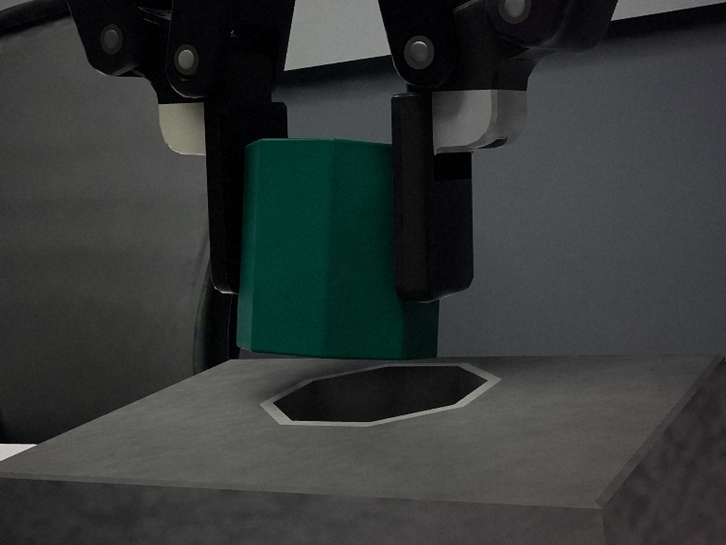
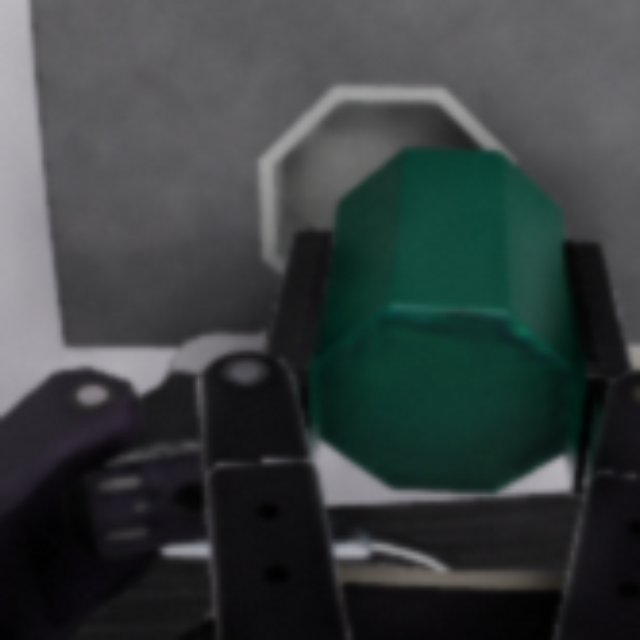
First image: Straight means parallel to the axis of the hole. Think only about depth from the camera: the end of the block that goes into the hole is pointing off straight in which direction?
Toward the camera

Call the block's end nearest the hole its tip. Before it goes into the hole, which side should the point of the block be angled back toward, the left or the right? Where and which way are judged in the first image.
It should be angled back toward the right.

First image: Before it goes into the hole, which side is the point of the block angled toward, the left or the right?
It's angled toward the left.

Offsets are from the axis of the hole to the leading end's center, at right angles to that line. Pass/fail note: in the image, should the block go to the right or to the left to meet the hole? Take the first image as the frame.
To the right

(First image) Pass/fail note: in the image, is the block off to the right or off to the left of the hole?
Off to the left

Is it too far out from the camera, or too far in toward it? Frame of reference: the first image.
Too far out from the camera, 7.3 mm.
